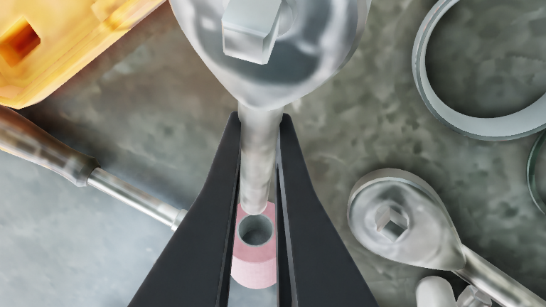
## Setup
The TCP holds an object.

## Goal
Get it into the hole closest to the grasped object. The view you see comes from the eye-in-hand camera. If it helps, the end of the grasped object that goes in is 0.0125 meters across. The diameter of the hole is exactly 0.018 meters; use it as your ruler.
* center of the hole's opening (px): [255, 229]
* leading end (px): [253, 203]
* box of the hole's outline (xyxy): [238, 214, 272, 245]
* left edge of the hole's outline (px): [238, 230]
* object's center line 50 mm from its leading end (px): [257, 159]
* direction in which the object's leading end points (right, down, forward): [-0.07, 0.43, 0.90]
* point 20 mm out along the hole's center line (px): [254, 211]
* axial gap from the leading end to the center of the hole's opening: 29 mm
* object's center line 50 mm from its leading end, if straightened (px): [249, 139]
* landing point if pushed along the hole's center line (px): [255, 230]
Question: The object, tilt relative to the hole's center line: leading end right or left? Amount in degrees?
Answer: left, 2.8°
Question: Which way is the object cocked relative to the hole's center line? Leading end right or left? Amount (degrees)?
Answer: left, 2.8°
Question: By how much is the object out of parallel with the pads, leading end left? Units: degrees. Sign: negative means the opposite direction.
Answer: 0.1
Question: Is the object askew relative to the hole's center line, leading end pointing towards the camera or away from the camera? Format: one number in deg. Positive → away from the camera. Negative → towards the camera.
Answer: 10.1
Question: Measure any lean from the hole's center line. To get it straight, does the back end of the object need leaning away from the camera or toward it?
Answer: Away from the camera
